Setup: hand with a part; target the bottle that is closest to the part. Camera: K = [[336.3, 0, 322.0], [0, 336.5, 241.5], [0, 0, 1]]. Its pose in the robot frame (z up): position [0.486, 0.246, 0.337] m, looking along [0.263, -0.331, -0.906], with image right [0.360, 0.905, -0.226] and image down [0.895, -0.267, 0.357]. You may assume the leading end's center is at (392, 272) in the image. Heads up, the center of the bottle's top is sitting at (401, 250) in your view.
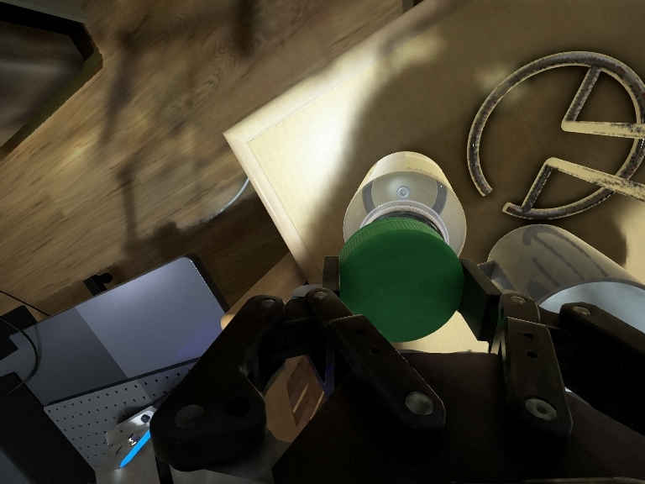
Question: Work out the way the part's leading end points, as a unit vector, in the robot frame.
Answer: [-0.05, -0.20, -0.98]

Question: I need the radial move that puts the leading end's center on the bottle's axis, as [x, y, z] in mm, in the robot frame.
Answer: [-0.2, 4.2, 0.0]

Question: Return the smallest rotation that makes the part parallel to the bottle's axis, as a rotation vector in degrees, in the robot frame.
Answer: [11, -3, 0]

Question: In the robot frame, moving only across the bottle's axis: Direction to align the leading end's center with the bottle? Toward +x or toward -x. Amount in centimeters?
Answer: -x, 0.02 cm

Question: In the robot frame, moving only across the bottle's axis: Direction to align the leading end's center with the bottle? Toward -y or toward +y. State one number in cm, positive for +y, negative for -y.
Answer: 0.42

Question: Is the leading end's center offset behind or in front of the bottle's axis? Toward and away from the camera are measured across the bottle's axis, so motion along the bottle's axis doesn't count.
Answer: behind

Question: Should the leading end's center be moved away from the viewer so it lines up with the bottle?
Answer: no

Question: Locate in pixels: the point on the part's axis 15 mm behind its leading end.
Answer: (398, 286)

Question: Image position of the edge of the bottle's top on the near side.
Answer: (404, 209)

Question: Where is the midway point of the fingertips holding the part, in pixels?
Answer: (393, 270)

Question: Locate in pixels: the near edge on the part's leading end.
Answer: (395, 217)

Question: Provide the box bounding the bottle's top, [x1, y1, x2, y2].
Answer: [359, 210, 446, 288]

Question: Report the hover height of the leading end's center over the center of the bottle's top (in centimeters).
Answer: 2.56 cm

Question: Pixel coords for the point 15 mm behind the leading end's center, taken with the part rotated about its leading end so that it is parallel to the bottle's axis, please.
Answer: (391, 286)

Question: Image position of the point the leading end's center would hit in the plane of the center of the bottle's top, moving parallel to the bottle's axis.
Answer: (394, 253)

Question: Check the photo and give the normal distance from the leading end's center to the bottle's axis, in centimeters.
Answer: 0.42 cm
